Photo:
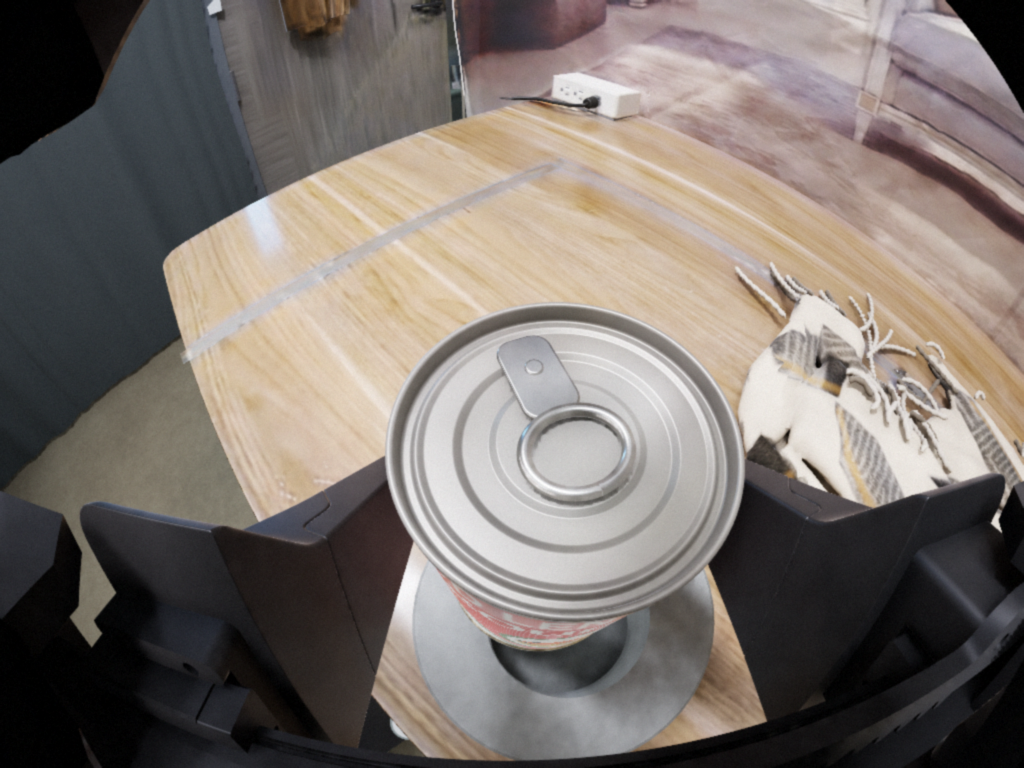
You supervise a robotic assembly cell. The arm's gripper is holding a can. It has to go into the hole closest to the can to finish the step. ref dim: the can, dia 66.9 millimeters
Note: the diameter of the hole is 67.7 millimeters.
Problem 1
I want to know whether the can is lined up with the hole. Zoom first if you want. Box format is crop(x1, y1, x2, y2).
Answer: crop(320, 330, 750, 760)
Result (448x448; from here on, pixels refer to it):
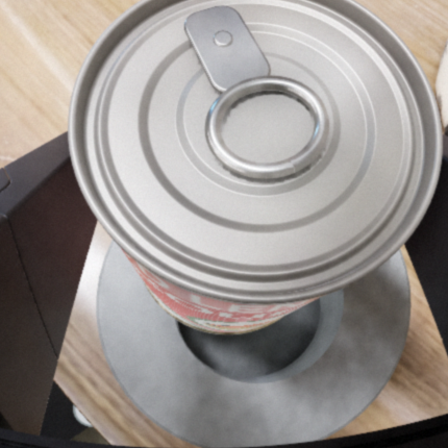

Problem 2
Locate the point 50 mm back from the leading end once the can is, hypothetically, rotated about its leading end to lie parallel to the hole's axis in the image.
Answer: (240, 205)

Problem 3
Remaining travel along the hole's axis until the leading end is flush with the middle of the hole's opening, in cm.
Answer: Hard to tell when looking along the axis: roughly 0.1 to 2.1 cm. A side view would settle it.

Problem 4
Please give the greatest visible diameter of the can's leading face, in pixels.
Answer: 180 px

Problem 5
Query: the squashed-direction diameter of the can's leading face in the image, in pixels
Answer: 169 px

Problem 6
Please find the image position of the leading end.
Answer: (227, 245)

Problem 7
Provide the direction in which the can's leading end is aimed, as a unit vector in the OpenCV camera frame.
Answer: [0.00, 0.61, 0.80]

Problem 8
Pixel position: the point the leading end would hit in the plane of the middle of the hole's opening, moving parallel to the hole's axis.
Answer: (225, 254)

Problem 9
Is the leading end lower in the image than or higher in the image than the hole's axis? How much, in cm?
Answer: higher, 1.9 cm

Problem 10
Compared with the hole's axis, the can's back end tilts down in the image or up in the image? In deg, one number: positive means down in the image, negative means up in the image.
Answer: -1

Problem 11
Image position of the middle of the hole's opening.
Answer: (260, 300)

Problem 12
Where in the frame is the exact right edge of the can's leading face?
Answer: (316, 242)
